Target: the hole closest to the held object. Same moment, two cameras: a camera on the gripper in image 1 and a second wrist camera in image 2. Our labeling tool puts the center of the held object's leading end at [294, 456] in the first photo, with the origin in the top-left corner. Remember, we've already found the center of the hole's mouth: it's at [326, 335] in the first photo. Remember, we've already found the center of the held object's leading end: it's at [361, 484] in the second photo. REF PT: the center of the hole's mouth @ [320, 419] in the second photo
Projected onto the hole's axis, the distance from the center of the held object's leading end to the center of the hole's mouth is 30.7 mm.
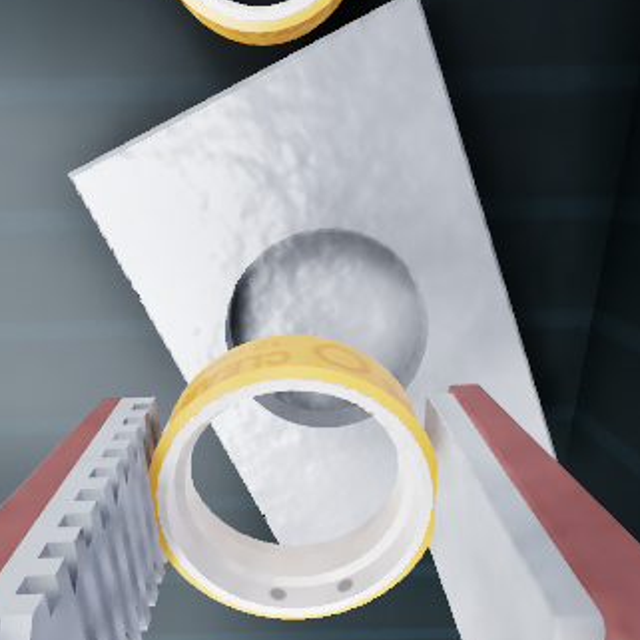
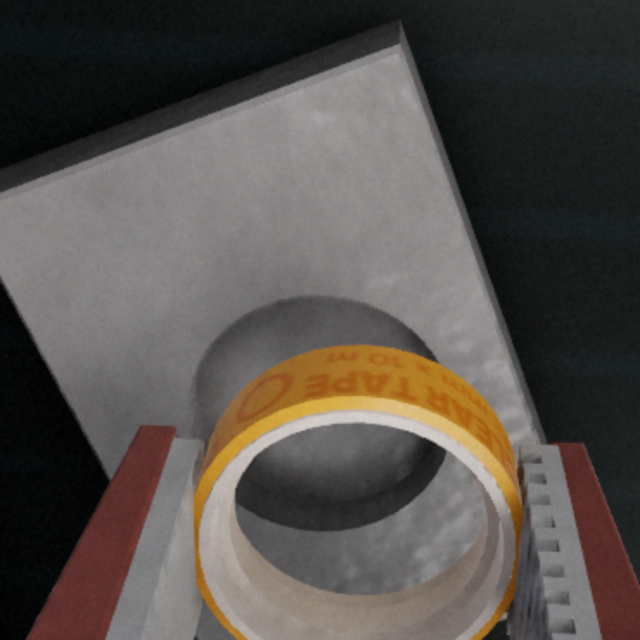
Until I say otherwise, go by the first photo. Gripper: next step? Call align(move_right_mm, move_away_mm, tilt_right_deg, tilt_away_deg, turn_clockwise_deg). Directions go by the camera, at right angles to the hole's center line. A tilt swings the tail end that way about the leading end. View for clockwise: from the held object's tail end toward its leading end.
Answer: align(6.2, -7.7, 0, 0, 0)
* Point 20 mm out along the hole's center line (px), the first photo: [333, 373]
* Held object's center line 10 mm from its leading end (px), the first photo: [294, 493]
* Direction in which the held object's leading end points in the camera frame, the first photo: [-0.02, -0.44, 0.90]
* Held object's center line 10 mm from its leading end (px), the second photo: [358, 533]
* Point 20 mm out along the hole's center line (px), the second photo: [312, 495]
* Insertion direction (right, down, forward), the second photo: [0.00, -0.47, 0.88]
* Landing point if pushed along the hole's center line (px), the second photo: [366, 367]
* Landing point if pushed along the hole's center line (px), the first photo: [294, 379]
